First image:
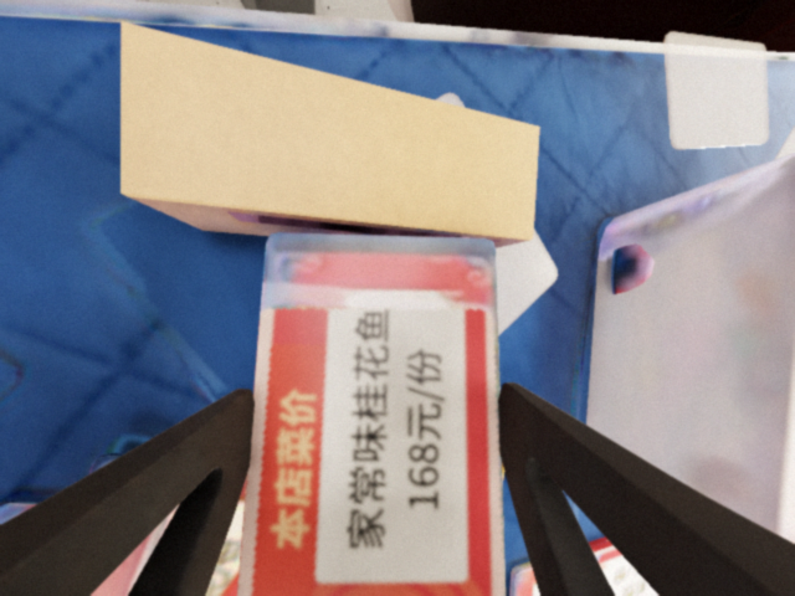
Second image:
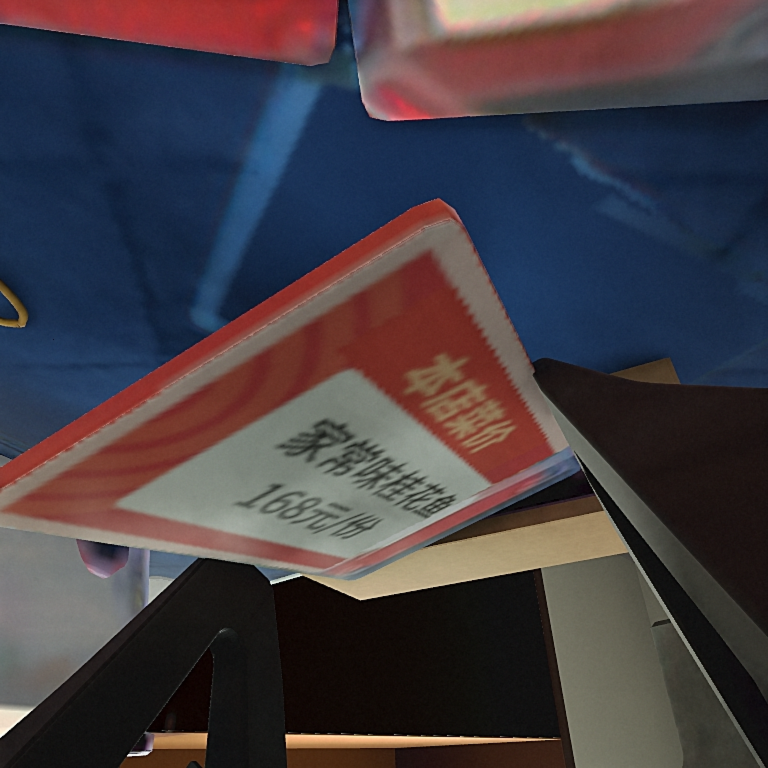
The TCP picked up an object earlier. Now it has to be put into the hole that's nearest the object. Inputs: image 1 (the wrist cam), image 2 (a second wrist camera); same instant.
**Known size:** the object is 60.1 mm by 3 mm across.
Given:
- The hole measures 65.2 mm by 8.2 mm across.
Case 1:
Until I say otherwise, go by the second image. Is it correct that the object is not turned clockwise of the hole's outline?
Yes
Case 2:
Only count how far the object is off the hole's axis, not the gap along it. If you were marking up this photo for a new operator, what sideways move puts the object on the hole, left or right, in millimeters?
Left, 0.8 mm
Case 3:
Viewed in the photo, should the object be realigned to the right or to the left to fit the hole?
Left
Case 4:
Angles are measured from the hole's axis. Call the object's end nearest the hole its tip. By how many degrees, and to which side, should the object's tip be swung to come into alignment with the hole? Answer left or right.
2 degrees, right
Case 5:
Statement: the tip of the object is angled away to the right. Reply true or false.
false
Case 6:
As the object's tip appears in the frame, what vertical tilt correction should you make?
Tip tilted down
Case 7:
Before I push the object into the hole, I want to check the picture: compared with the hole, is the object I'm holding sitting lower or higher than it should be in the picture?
lower
